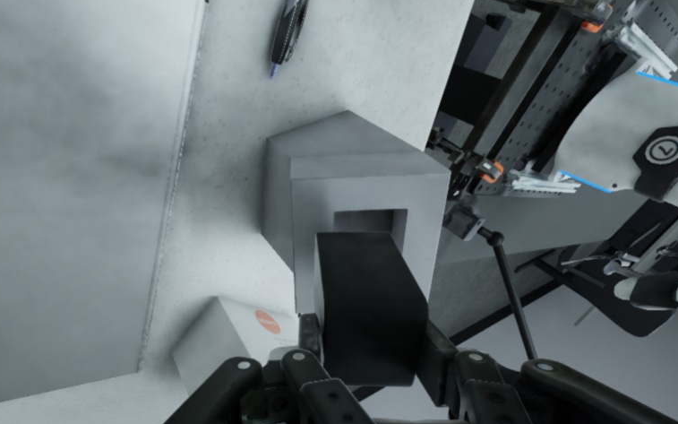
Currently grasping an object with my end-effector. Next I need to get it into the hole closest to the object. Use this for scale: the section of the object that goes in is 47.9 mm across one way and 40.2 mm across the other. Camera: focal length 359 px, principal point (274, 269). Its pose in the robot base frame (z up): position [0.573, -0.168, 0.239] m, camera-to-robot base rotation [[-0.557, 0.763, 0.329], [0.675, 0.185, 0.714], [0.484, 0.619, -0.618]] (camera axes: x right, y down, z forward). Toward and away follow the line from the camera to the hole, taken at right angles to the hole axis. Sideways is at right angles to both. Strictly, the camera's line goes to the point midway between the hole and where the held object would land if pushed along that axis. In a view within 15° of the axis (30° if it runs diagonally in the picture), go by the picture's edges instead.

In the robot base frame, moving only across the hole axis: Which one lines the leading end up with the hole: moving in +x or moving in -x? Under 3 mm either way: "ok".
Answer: -x

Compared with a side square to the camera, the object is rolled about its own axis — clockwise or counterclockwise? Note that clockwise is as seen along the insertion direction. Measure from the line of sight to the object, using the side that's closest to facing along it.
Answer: Clockwise

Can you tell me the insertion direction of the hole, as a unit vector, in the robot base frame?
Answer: [-0.12, 0.56, -0.82]

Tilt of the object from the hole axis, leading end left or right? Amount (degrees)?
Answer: 0°

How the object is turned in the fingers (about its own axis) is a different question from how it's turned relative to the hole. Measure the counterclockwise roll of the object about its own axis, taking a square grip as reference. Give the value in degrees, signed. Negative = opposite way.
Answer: 0

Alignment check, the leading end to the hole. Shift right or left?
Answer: Right

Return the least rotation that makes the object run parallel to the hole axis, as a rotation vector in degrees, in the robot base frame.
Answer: [0, 0, 0]

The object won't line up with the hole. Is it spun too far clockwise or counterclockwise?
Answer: It's spun 2° too far clockwise.

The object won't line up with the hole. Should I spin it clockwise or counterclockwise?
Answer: Spin it 2° counterclockwise.

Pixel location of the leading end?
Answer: (348, 264)

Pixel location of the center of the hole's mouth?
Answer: (367, 248)

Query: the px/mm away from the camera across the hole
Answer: 1.4

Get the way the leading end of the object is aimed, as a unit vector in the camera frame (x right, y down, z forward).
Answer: [0.05, -0.50, 0.86]

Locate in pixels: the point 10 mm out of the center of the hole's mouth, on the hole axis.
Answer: (370, 255)

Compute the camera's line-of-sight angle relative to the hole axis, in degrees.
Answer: 28°

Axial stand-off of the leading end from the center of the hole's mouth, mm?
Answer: 20 mm

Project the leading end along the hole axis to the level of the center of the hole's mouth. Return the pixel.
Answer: (344, 249)

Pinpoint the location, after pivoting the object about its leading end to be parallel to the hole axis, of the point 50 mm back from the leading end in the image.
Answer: (361, 315)
